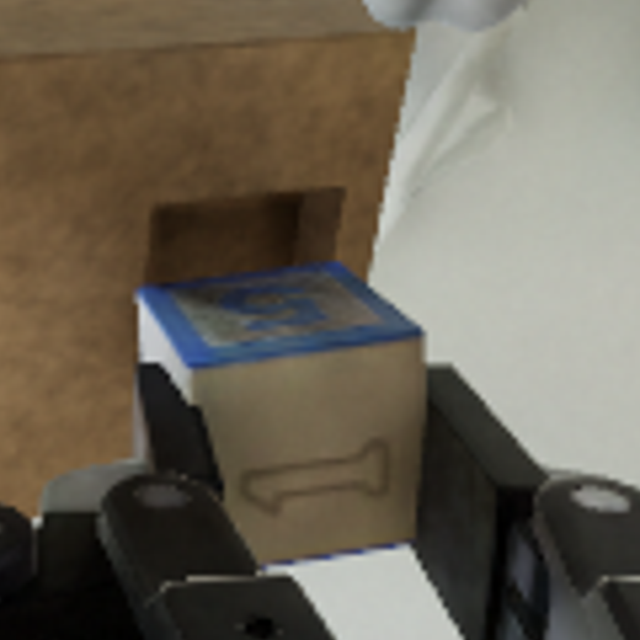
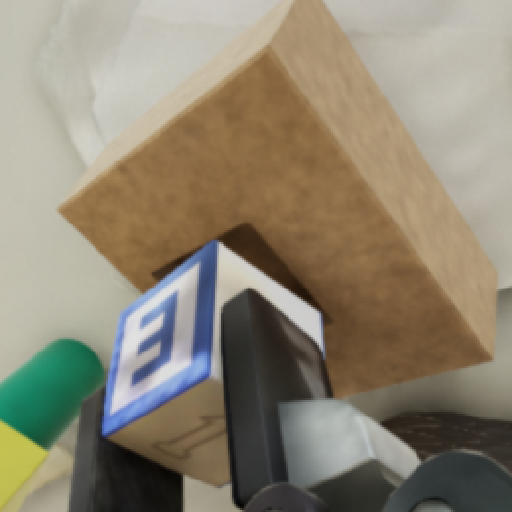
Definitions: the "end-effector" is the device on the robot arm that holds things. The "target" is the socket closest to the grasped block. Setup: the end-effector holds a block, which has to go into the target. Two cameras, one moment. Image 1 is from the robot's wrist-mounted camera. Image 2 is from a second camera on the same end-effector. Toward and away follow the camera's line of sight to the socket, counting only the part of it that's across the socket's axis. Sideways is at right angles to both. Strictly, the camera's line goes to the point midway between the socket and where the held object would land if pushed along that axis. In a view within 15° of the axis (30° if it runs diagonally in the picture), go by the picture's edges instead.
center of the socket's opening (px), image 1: [239, 287]
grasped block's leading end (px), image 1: [242, 369]
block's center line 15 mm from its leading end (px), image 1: [274, 409]
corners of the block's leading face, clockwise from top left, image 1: [135, 285], [339, 258], [343, 447], [149, 476]
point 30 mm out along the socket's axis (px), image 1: [332, 399]
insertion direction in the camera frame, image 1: [-0.30, -0.49, 0.82]
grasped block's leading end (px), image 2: [219, 312]
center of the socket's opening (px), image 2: [239, 297]
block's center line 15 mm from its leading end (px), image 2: [216, 372]
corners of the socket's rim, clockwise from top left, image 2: [149, 273], [247, 220], [334, 322], [233, 357]
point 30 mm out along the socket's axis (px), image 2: [196, 399]
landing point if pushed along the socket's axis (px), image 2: [237, 272]
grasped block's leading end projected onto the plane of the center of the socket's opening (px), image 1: [208, 323]
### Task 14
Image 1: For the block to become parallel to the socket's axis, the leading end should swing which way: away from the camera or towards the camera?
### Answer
towards
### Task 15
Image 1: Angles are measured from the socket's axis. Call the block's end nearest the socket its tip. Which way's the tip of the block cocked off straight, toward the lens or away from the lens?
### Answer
Away
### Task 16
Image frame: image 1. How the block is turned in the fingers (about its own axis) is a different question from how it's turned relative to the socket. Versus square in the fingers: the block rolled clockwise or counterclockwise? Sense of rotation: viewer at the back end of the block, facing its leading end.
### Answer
counterclockwise
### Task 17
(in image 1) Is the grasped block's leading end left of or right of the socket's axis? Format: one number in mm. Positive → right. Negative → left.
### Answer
-7.1
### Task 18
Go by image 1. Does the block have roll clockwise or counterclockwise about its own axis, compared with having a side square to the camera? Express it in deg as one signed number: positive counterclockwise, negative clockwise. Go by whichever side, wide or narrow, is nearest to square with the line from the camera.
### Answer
-32.1
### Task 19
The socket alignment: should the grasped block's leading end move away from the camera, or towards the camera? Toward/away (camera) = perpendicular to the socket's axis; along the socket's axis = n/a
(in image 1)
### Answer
towards
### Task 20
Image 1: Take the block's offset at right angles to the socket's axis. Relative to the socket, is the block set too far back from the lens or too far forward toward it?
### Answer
Too far back from the lens, 2.0 mm.
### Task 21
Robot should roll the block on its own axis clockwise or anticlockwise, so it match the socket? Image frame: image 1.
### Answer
clockwise
